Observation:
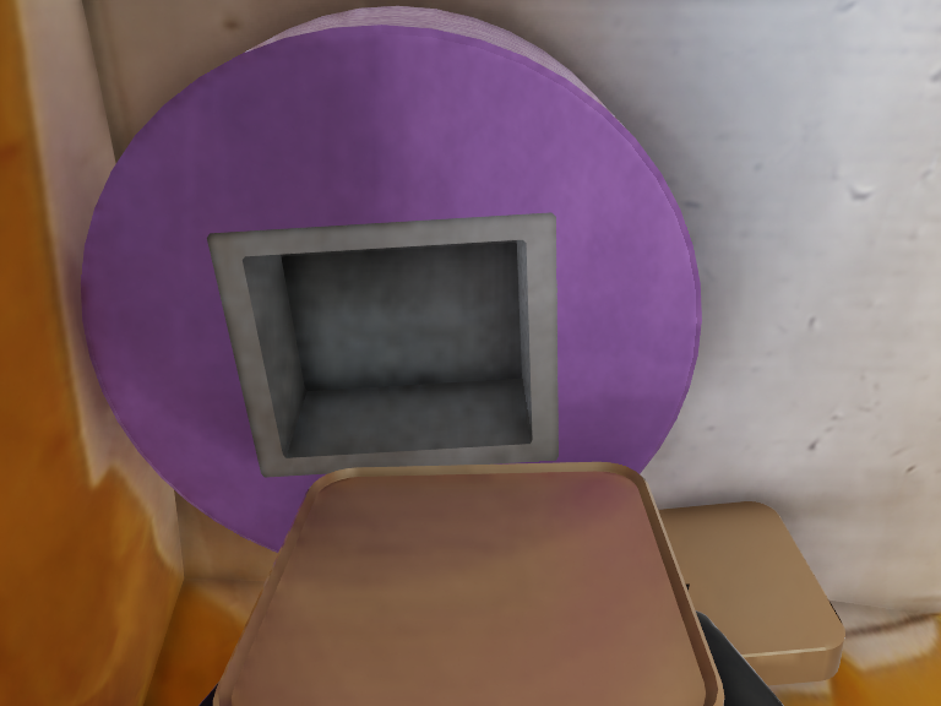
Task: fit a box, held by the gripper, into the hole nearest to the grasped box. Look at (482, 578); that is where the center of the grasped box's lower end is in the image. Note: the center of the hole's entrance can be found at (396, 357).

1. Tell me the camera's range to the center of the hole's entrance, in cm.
13.1 cm
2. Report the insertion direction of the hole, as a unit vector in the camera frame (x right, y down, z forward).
[-0.02, -0.49, 0.87]
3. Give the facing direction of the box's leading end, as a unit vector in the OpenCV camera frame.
[0.03, -0.35, 0.94]
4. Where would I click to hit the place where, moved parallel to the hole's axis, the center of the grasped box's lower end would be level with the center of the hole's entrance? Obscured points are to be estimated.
(475, 446)
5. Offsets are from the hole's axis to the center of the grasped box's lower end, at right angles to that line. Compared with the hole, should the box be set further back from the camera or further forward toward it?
Further forward
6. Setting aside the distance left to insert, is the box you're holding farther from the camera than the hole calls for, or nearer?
Farther
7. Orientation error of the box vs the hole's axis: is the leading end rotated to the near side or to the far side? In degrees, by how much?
8 degrees to the far side
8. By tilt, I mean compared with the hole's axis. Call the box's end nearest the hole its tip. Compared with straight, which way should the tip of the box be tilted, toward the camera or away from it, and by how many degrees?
Toward the camera, 8°
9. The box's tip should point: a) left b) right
a
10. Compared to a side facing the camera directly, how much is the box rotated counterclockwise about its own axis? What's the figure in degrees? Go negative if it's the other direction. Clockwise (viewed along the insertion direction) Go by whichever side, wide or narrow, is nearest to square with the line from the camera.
4
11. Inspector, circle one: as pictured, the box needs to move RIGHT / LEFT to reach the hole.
Left
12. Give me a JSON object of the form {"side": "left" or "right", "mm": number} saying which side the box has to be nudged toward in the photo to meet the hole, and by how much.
{"side": "left", "mm": 15.0}
